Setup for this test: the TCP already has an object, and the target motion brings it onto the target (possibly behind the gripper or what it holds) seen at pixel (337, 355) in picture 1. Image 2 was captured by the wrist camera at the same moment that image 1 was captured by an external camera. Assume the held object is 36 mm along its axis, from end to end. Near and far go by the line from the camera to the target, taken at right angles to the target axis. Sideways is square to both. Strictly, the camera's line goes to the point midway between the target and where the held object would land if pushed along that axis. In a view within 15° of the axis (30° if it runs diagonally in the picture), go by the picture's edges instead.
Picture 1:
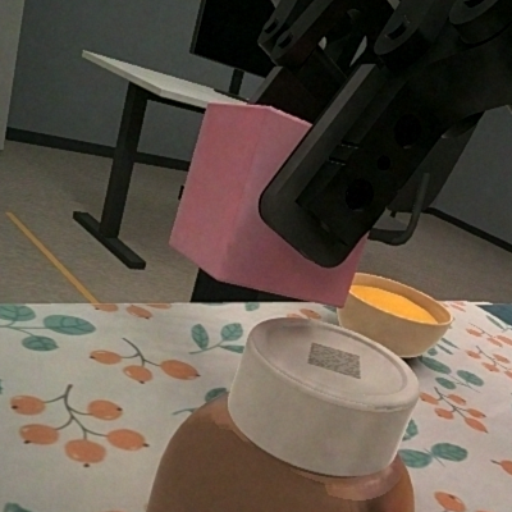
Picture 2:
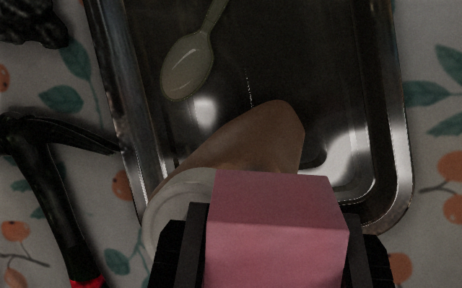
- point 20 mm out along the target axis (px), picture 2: (178, 262)
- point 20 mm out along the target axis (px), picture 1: (367, 274)
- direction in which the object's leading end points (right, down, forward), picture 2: [0.04, -0.32, 0.95]
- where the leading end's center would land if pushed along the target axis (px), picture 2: (270, 211)
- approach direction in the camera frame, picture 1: [-0.32, 0.88, 0.34]
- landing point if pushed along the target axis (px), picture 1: (245, 300)

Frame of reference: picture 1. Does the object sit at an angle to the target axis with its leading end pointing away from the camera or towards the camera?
towards

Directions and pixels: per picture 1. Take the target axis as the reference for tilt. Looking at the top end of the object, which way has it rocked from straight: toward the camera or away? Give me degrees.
Away from the camera, 10°

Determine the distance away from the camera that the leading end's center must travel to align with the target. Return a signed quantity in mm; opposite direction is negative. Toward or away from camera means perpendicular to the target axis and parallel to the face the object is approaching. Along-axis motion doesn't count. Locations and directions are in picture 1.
-15.3

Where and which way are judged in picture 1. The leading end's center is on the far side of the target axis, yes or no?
yes
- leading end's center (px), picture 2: (268, 218)
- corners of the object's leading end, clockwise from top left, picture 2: (216, 168), (327, 174), (317, 265), (212, 259)

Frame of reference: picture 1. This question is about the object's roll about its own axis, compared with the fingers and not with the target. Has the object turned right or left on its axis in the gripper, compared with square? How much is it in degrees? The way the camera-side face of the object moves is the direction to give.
1 degree right
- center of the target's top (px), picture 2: (194, 236)
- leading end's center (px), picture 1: (252, 276)
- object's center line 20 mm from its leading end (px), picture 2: (270, 250)
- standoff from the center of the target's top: 6.5 mm

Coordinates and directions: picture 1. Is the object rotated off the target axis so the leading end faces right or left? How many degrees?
1 degree right
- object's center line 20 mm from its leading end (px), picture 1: (277, 196)

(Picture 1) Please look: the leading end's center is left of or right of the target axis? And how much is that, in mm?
24.6 mm left

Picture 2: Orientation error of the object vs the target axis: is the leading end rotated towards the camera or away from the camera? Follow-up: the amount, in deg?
1 degree towards
